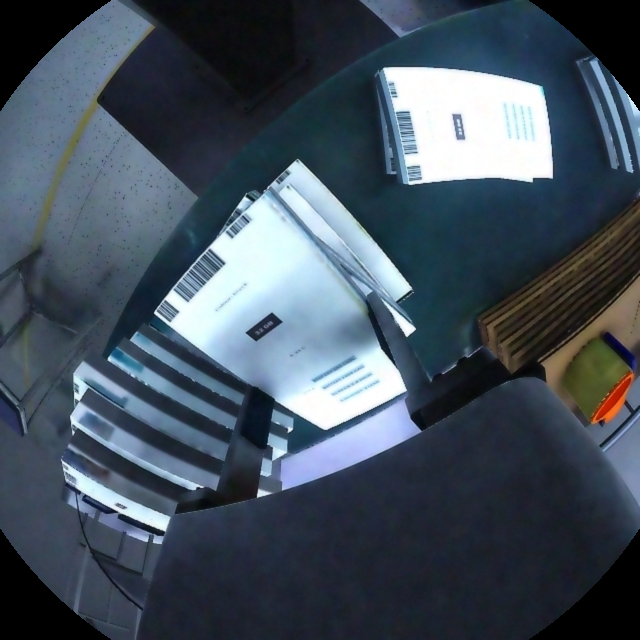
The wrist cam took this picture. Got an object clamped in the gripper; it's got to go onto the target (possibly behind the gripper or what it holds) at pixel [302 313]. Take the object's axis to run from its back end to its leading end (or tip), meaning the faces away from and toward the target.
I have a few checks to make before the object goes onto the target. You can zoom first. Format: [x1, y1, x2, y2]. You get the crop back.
[160, 100, 530, 470]
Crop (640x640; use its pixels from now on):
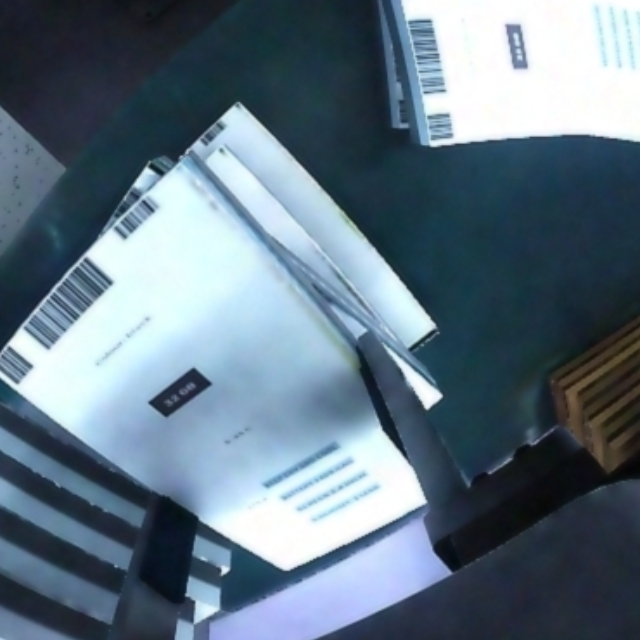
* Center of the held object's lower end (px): [248, 394]
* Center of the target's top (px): [246, 369]
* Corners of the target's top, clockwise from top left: [150, 158], [444, 395], [311, 507], [36, 342]
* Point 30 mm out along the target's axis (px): [245, 414]
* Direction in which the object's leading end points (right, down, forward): [-0.06, -0.59, 0.80]
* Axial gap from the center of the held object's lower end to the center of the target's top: 18.1 mm
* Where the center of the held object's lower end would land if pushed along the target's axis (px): [248, 369]
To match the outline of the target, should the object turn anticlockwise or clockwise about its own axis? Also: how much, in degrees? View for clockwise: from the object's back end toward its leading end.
11.2 deg anticlockwise
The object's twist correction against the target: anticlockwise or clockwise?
The twist correction is anticlockwise.
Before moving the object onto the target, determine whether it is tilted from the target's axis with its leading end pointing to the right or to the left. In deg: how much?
1.0 deg left
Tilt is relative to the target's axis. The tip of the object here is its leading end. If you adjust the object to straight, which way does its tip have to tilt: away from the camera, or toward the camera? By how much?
Away from the camera, 4.0 degrees
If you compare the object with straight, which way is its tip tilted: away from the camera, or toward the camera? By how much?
Toward the camera, 4.0 degrees
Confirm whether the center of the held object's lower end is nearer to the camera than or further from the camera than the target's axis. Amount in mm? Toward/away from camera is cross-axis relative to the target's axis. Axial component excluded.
0.1 mm nearer
